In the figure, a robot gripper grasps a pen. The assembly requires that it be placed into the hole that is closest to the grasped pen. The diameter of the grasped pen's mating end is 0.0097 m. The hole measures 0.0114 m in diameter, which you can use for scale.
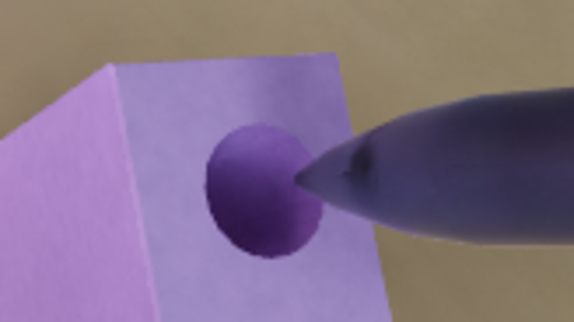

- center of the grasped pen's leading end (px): (301,179)
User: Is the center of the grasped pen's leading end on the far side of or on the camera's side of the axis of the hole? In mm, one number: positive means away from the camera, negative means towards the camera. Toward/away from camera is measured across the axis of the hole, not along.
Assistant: 0
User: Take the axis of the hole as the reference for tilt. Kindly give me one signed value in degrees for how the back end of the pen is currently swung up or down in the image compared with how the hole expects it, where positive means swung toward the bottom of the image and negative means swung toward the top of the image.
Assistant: +10°
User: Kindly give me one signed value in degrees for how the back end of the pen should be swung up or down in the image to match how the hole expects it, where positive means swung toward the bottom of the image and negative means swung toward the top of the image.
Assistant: -10°
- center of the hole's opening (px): (266,190)
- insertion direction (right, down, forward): [-0.57, 0.21, 0.79]
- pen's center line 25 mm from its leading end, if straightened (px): (510,99)
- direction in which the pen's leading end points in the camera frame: [-0.58, 0.04, 0.81]
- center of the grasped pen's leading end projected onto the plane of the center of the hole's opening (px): (263,194)
